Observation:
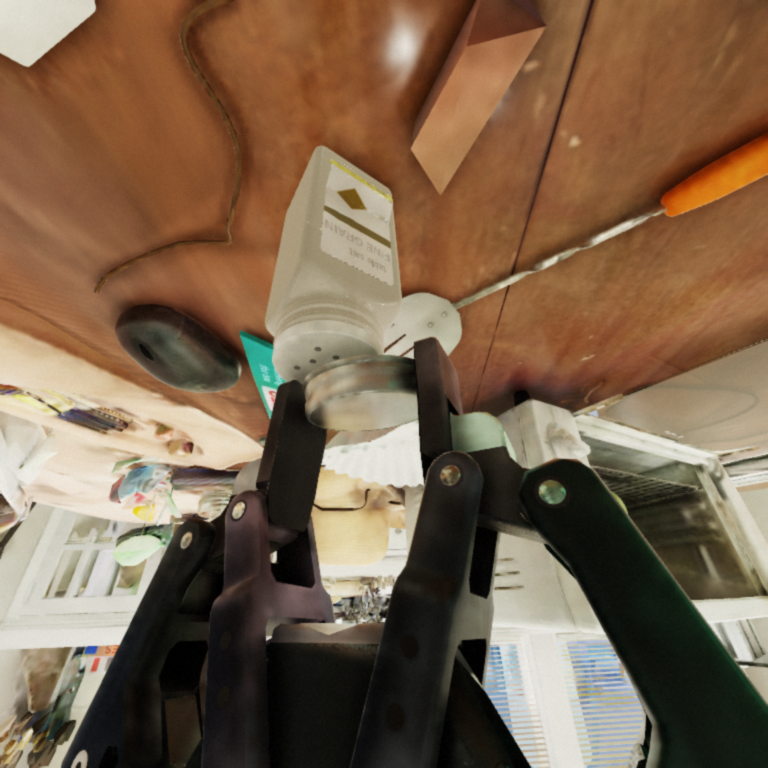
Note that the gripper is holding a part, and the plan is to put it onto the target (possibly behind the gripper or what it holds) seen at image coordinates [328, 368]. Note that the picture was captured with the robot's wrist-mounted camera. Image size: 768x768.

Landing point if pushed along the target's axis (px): [368, 367]
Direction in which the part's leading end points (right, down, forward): [-0.10, -0.92, 0.38]
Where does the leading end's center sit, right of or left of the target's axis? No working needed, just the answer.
Right
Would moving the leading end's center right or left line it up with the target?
Left
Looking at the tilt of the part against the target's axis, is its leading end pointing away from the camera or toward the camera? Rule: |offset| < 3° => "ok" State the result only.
Toward
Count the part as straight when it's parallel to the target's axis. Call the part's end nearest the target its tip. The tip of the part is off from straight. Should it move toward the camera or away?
away
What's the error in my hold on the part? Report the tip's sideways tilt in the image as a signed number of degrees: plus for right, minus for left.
-4.9°
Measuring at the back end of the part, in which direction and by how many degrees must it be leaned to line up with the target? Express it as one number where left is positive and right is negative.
+4.9°
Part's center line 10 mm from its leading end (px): [371, 411]
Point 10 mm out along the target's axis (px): [327, 392]
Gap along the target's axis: 6.8 mm
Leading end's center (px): [368, 383]
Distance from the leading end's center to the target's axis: 13.9 mm
